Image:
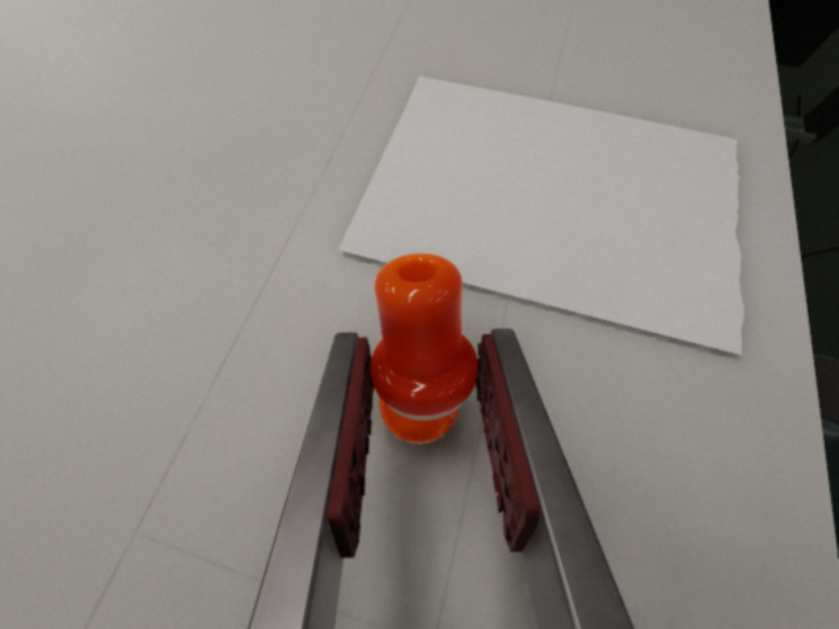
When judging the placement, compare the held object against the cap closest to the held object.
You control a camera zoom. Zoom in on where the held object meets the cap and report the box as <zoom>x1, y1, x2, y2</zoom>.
<zoom>290, 200, 540, 450</zoom>
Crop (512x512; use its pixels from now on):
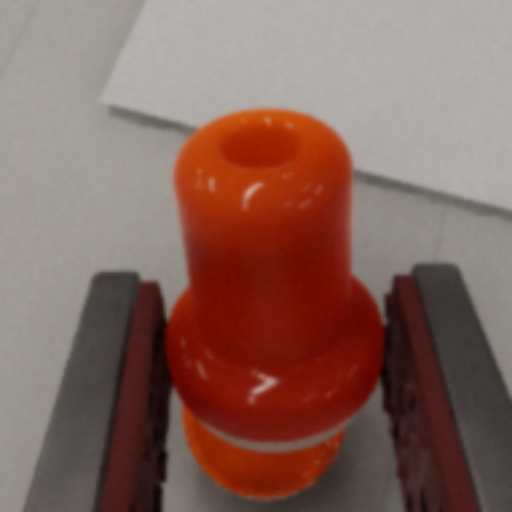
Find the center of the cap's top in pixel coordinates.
[264, 410]
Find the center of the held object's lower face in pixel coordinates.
[277, 382]
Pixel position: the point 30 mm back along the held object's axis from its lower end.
[264, 188]
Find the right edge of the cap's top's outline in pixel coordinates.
[347, 409]
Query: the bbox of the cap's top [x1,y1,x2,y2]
[181, 328, 346, 497]
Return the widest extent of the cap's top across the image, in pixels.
170 px
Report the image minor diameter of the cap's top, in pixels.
163 px
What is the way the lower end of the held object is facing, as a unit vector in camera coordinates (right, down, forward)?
[0.06, 0.77, 0.63]
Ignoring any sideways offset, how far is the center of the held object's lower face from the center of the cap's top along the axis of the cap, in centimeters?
Can't tell exactly when looking along the axis: probably 1.1 to 2.3 cm. A side view would settle it.
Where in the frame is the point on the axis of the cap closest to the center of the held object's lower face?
[262, 384]
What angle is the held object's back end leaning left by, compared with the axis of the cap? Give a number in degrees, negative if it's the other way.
3
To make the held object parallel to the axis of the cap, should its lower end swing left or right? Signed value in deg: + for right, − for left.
-3
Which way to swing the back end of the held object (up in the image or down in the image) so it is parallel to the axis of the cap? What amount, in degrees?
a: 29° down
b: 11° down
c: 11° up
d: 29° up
a
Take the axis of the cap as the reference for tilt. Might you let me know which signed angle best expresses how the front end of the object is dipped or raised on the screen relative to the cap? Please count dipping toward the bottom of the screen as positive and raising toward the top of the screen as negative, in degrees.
+29°
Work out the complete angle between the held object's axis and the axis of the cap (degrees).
29°
